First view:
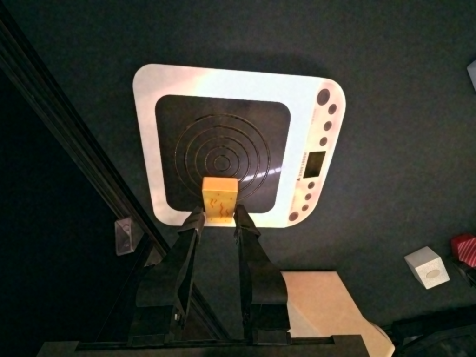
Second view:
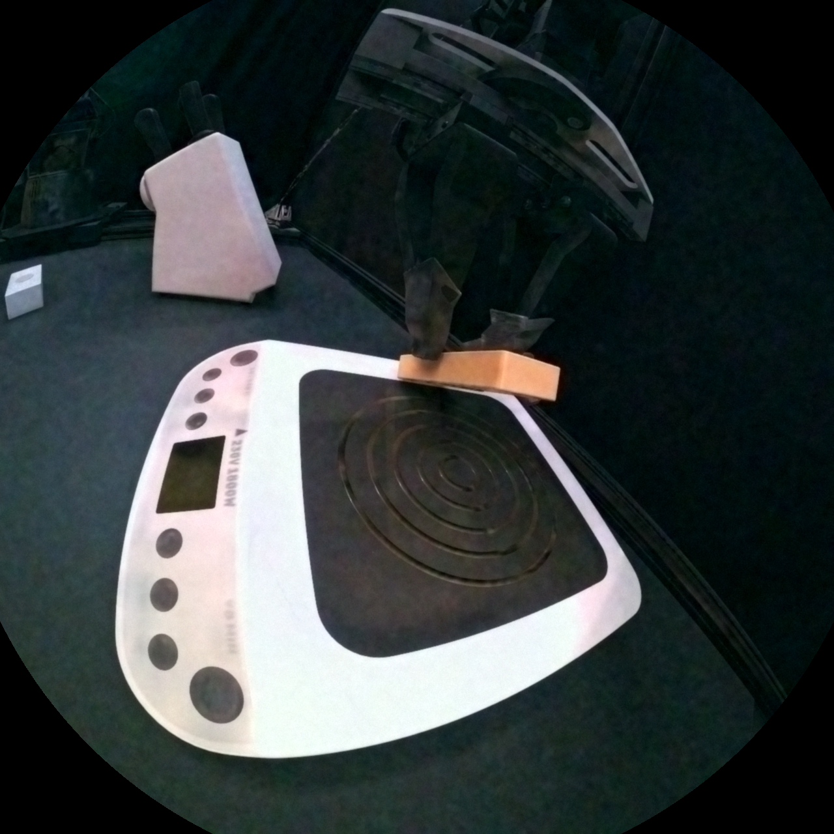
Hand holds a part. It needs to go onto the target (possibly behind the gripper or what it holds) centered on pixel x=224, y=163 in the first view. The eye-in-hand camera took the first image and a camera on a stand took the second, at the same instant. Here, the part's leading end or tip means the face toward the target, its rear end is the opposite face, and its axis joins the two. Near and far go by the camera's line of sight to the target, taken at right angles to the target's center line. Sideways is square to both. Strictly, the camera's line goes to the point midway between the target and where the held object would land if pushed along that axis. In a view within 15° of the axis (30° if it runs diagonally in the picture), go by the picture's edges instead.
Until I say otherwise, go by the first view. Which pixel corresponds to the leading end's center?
[220, 198]
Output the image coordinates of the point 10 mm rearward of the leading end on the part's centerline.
[219, 208]
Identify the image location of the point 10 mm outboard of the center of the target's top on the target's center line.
[224, 167]
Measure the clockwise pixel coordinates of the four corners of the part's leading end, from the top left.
[203, 175], [237, 177], [231, 213], [208, 212]
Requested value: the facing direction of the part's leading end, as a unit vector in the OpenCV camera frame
[0.00, -0.86, 0.51]
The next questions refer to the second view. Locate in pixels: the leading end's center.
[460, 388]
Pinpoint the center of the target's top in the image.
[455, 472]
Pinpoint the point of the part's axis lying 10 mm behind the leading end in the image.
[464, 362]
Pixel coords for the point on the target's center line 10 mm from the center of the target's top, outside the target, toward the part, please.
[468, 454]
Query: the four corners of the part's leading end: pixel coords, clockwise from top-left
[395, 378], [498, 391], [556, 403], [440, 386]
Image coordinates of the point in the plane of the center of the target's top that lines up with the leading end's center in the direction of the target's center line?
[439, 427]
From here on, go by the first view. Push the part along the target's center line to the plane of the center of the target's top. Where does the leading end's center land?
[221, 186]
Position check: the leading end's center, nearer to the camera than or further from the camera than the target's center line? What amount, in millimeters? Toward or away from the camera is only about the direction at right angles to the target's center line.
25.1 mm further
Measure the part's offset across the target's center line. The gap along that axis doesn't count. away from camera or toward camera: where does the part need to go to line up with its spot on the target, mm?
toward camera, 25.1 mm
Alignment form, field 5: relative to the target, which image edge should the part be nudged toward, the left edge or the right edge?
Right edge
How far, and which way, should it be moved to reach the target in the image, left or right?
2.3 mm right
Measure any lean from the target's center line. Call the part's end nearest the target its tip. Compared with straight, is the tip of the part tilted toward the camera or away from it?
The tip is tilted 32.4° toward the camera.
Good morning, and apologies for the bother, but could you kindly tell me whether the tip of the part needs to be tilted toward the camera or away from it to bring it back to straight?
Away
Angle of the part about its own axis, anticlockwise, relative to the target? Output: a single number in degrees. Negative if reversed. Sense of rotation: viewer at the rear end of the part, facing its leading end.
-0.5
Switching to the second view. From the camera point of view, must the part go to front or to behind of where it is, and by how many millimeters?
To front, 20.6 mm
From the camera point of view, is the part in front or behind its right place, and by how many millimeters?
Behind, 20.6 mm
